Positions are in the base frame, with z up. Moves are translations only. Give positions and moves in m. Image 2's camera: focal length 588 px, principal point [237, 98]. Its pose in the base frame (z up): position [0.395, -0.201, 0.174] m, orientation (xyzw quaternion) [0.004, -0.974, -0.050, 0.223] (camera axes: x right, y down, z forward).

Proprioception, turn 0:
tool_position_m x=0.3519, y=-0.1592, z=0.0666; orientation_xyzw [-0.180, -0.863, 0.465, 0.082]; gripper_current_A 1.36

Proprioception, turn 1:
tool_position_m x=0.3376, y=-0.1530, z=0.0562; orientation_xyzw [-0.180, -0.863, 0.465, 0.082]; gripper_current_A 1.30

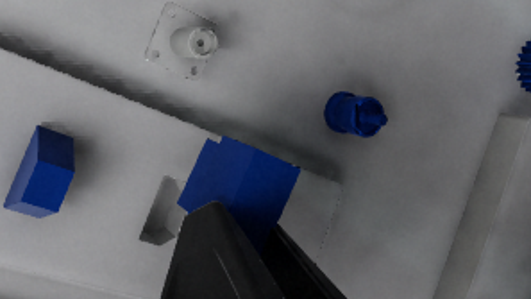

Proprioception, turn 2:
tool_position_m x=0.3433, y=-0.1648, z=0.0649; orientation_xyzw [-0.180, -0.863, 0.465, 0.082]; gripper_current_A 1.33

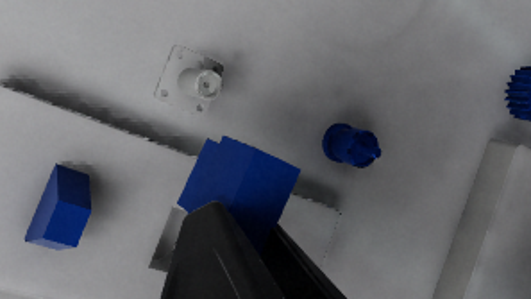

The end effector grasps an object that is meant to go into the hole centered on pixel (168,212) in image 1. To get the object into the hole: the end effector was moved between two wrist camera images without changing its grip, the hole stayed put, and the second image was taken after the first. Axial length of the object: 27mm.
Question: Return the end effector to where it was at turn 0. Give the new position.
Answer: x=0.3519, y=-0.1592, z=0.0666
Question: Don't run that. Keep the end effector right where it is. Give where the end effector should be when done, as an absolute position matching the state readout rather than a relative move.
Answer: x=0.3433, y=-0.1648, z=0.0649
